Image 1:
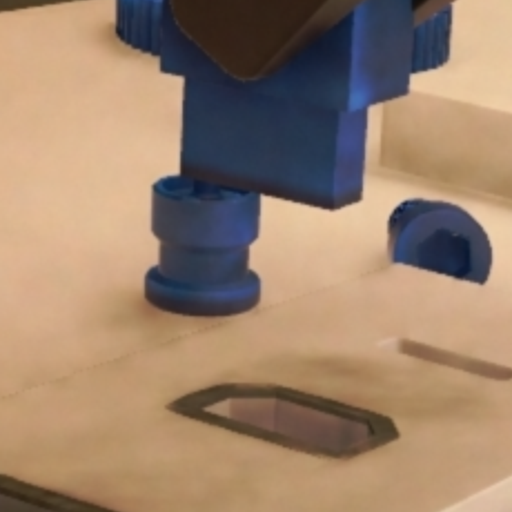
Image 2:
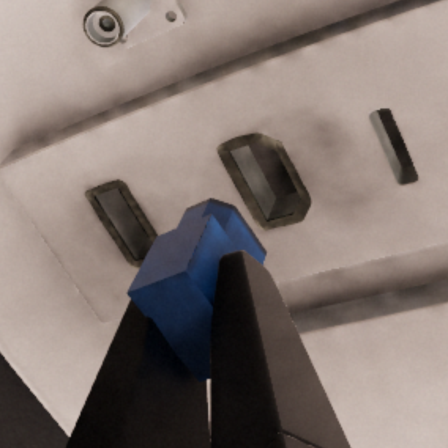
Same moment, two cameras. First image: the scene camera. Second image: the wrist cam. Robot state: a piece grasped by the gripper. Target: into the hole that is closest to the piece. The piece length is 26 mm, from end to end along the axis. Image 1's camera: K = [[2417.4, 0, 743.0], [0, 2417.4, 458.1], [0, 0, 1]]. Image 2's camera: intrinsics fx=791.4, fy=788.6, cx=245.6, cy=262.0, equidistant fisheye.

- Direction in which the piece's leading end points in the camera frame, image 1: [-0.12, 0.93, 0.34]
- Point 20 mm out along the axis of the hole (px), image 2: (244, 236)
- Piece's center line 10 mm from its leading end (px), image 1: (284, 86)
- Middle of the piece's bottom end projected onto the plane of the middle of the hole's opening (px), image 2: (261, 170)

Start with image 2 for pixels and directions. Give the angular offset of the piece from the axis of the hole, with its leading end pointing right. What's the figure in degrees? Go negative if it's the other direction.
-1
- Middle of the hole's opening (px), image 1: (292, 416)
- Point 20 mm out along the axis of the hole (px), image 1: (301, 228)

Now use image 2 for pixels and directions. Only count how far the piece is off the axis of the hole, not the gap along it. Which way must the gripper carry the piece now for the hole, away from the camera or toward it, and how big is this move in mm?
Away from the camera, 1.8 mm.

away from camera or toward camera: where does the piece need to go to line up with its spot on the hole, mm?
away from camera, 1.8 mm
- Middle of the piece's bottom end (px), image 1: (279, 185)
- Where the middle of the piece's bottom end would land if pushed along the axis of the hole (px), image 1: (269, 410)
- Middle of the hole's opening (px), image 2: (268, 181)
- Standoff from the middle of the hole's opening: 23.9 mm
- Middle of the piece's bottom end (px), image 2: (231, 236)
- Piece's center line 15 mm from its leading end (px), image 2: (209, 288)
